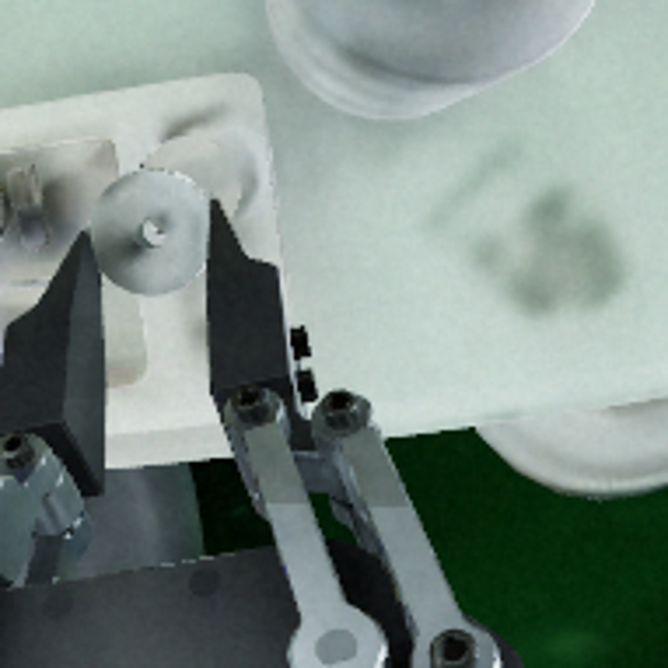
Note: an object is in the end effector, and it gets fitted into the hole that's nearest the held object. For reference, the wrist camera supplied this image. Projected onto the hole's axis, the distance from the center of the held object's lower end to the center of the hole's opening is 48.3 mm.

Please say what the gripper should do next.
Shift the object 1.2 mm right and 6.3 mm up in the image. Then slide it straight in.

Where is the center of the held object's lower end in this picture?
(158, 230)

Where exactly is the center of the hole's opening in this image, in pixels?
(186, 189)

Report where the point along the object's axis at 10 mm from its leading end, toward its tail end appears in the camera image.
(150, 233)

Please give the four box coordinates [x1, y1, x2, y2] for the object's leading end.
[98, 169, 218, 290]

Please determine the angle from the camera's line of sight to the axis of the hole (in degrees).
6°

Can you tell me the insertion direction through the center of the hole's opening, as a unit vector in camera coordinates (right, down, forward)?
[0.15, -0.13, 0.98]

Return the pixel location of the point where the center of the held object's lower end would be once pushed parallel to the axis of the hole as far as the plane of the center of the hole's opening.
(182, 214)
